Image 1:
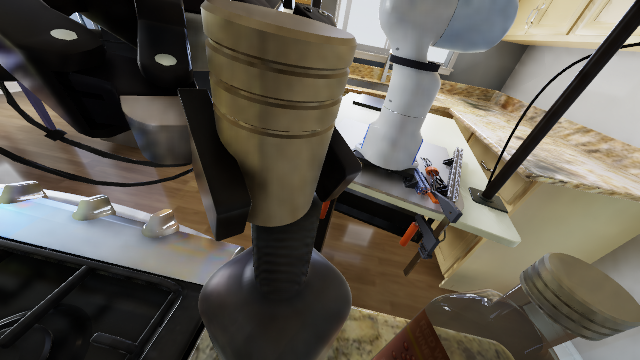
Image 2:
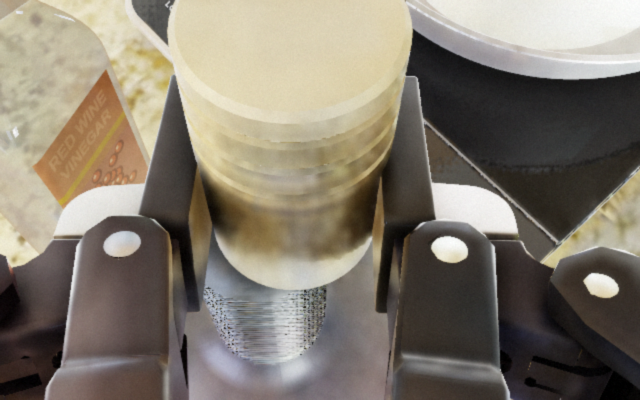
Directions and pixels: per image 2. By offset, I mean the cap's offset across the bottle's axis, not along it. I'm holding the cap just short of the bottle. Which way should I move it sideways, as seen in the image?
Left.
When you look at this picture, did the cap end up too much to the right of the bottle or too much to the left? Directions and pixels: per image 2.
right
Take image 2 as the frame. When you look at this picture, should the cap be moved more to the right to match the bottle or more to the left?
left
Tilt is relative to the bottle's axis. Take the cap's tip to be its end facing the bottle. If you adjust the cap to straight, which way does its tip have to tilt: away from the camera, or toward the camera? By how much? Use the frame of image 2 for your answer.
Away from the camera, 6 degrees
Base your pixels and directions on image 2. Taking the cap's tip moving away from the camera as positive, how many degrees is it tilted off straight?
-6°
